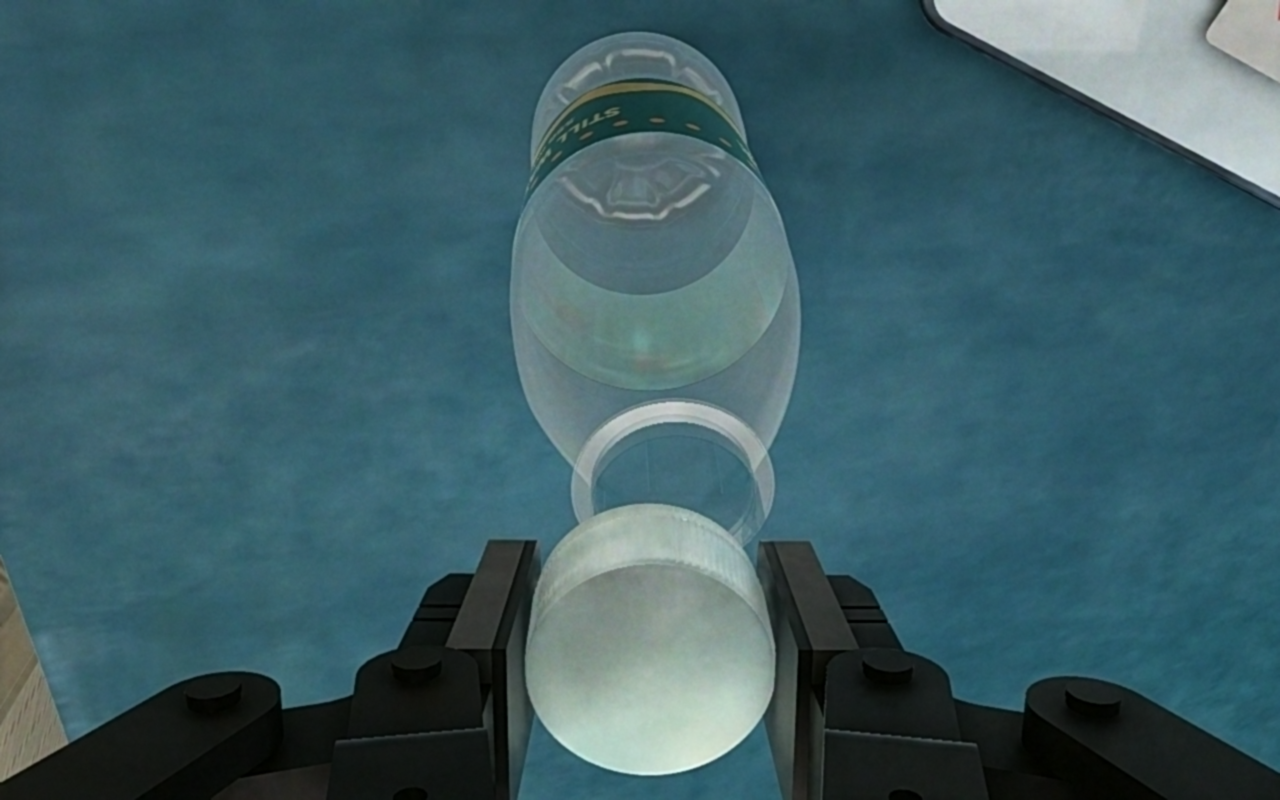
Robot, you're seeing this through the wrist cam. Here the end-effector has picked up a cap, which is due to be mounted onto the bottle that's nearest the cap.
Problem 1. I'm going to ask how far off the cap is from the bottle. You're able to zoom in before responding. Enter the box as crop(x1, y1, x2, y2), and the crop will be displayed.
crop(490, 400, 880, 790)
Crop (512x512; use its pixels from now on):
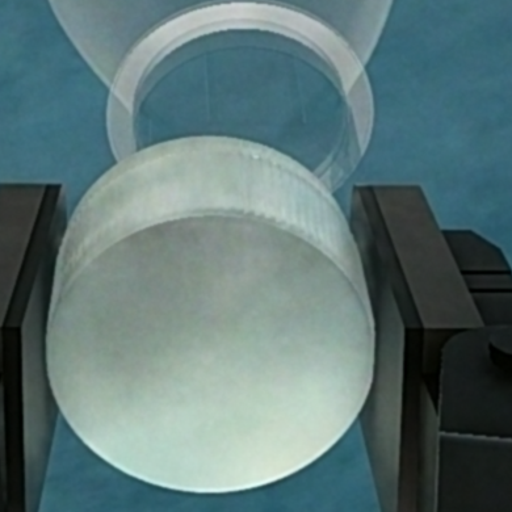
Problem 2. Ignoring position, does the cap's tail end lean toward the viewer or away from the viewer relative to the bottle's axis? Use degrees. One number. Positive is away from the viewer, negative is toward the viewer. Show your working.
If it were straight, the cap would be seen about 39° from end-on
It's seen about 31° from end-on
Its tail end leans 39 - 31 = 8° toward the viewer, so its leading end points away from the viewer
=> -8
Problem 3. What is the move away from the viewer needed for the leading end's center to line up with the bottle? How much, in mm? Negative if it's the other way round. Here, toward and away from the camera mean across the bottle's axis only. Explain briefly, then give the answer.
Leading end at [207, 267], bottle at [248, 208]
Gap along the axis ≈ 6.1 mm
Pushed straight on, it lands at [205, 231]
Its miss has a component of 19.5 px away from the viewer
Scale that way ≈ 7.51 px/mm
Offset = 19.5 / 7.51 = 2.6 mm
=> -2.6
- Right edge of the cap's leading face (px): [354, 257]
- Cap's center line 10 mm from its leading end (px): [209, 321]
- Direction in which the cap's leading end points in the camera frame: [-0.01, -0.35, 0.94]
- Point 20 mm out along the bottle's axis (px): [260, 336]
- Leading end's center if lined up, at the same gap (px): [252, 244]
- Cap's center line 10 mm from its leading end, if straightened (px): [210, 333]
